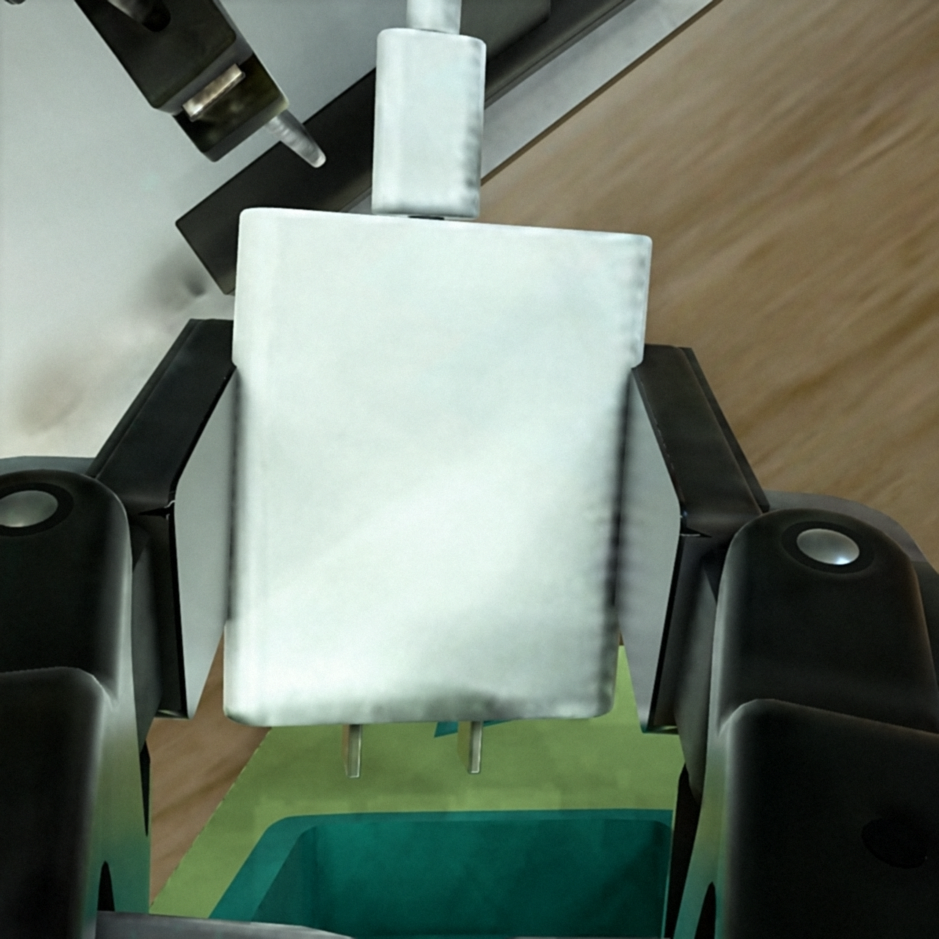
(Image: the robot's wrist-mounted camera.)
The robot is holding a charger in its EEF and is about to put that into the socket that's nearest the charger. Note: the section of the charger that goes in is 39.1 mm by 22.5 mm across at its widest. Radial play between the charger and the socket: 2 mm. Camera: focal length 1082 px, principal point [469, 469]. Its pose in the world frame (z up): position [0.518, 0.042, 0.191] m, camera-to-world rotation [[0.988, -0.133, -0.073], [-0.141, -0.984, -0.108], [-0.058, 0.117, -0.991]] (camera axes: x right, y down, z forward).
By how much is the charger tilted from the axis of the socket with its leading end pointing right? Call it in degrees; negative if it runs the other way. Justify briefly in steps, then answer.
Leading end at [410, 766]
50 mm back along its center line: [433, 290]
If it were straight, that would be at [385, 291]
The difference has a component of 47.7 px right
At about 9.94 px/mm, that's 47.7 / 9.94 = 4.8 mm
Its back end leans asin(4.8 / 50) = 6° that way, so its leading end points left
=> -6
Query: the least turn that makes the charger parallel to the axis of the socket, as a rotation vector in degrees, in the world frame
[-1, 0, 6]
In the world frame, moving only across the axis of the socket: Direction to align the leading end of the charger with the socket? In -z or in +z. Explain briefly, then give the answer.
Move right ≈ 6.4 mm, along [0.99, -0.10, -0.10]
Move away from the camera ≈ -4.2 mm, along [-0.10, 0.01, -0.99]
z: 6.4 × -0.1 + -4.2 × -0.99 = 3.5 mm
=> +z
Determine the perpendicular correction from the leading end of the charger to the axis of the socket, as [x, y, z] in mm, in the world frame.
[6.7, -0.7, 3.5]
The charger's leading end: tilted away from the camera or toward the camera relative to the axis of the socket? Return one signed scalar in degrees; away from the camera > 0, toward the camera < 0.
1
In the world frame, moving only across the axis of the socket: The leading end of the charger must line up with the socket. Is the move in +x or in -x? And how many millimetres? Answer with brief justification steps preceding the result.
Move right ≈ 6.4 mm, along [0.99, -0.10, -0.10]
Move away from the camera ≈ -4.2 mm, along [-0.10, 0.01, -0.99]
x: 6.4 × 0.99 + -4.2 × -0.1 = 6.8 mm
=> +x, 6.8 mm
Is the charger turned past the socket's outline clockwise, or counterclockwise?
counterclockwise
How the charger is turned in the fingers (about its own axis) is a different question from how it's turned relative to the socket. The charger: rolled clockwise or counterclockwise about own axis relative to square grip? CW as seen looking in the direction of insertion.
counterclockwise
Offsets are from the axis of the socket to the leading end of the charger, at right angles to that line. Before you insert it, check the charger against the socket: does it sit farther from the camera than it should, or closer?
Farther
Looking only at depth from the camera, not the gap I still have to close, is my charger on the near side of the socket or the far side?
It's on the far side.
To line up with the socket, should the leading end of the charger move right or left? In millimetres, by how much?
right, 6.4 mm
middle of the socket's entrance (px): [476, 875]
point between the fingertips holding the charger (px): [438, 411]
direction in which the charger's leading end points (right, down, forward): [-0.05, 0.99, 0.13]
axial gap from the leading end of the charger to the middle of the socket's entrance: 10.5 mm
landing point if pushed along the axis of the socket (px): [415, 860]
